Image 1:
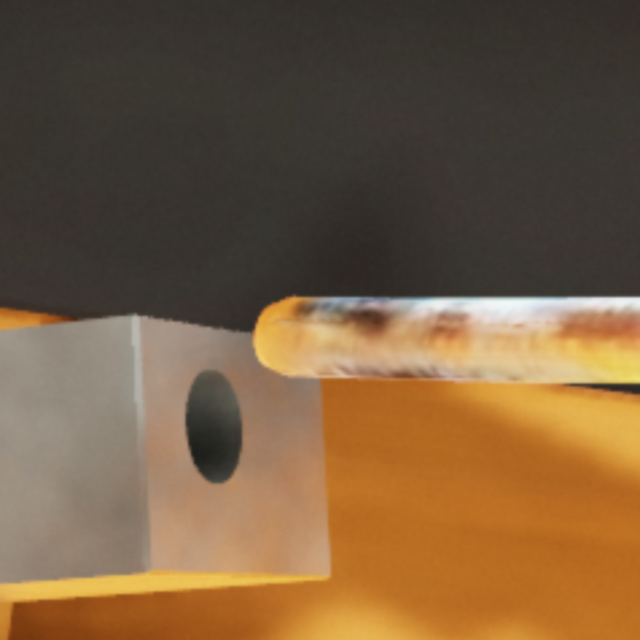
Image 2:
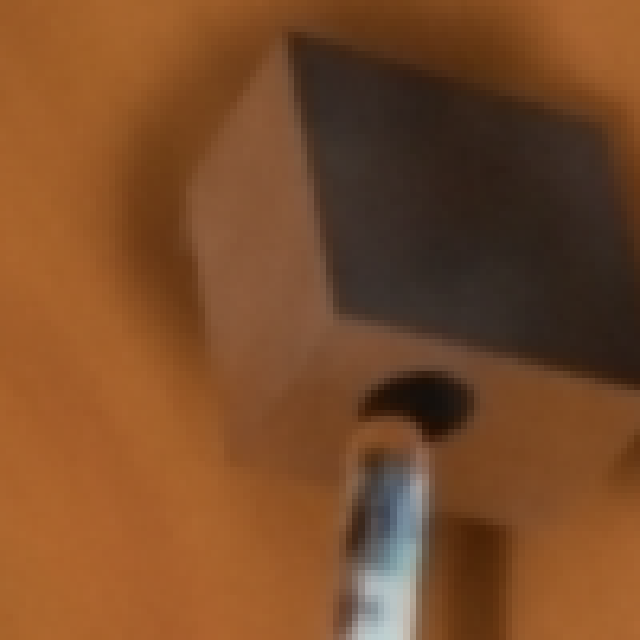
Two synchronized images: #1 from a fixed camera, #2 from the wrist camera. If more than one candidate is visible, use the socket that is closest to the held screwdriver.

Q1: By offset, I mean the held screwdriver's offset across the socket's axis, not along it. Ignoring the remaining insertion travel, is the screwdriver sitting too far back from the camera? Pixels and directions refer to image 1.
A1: No.
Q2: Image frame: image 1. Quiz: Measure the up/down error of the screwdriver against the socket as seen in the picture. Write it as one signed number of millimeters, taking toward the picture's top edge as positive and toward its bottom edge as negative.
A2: +7.1 mm
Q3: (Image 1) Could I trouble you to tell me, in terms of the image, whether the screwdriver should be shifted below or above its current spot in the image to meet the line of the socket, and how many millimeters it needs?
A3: Below, 7.1 mm
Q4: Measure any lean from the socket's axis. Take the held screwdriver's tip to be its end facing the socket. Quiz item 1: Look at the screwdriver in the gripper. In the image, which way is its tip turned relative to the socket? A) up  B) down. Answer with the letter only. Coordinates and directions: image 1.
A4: A
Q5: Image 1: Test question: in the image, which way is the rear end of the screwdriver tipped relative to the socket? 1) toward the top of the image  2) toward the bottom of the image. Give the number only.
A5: 2
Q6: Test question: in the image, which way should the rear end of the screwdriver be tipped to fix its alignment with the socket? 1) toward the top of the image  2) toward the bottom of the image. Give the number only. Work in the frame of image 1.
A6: 1
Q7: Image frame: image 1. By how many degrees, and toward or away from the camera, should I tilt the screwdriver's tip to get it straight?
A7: 8 degrees, toward the camera.
